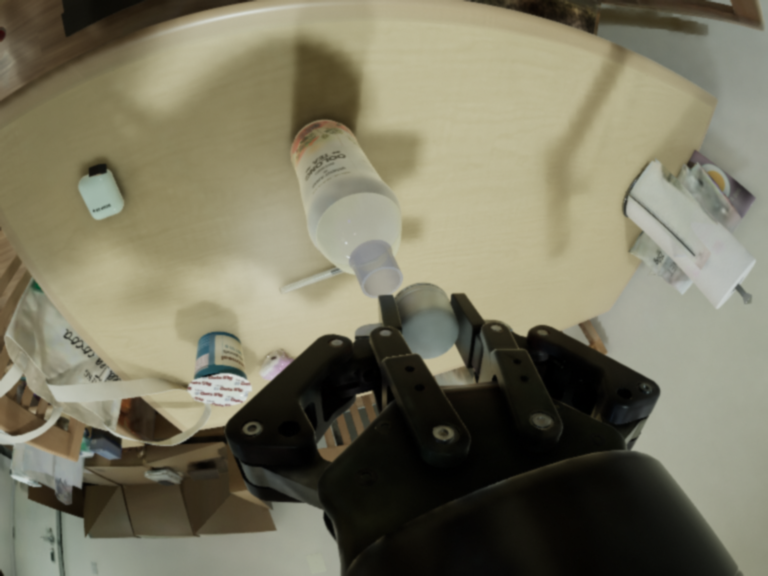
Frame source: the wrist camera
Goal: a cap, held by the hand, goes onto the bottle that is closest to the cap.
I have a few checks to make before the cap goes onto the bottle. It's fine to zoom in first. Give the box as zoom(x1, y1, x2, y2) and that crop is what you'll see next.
zoom(340, 200, 490, 350)
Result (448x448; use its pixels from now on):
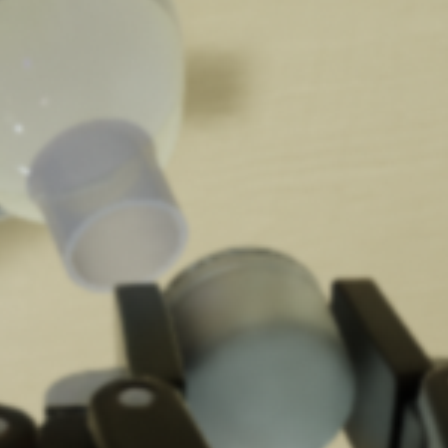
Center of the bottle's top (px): [127, 248]
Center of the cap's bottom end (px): [238, 326]
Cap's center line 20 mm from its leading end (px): [259, 387]
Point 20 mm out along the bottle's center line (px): [162, 326]
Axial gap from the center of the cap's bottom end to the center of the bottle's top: 26.4 mm
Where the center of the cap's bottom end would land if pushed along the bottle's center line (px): [186, 223]
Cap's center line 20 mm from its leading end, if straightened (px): [283, 416]
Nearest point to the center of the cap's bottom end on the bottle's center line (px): [174, 353]
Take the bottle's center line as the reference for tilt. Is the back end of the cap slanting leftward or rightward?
It slants leftward.
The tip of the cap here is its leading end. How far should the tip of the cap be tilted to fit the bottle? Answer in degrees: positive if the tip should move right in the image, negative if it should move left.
-5°
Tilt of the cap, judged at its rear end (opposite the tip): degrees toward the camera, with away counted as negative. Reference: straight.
25°
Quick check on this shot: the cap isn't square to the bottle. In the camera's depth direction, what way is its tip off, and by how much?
Away from the camera, 25°
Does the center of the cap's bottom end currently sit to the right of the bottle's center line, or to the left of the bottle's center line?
Right
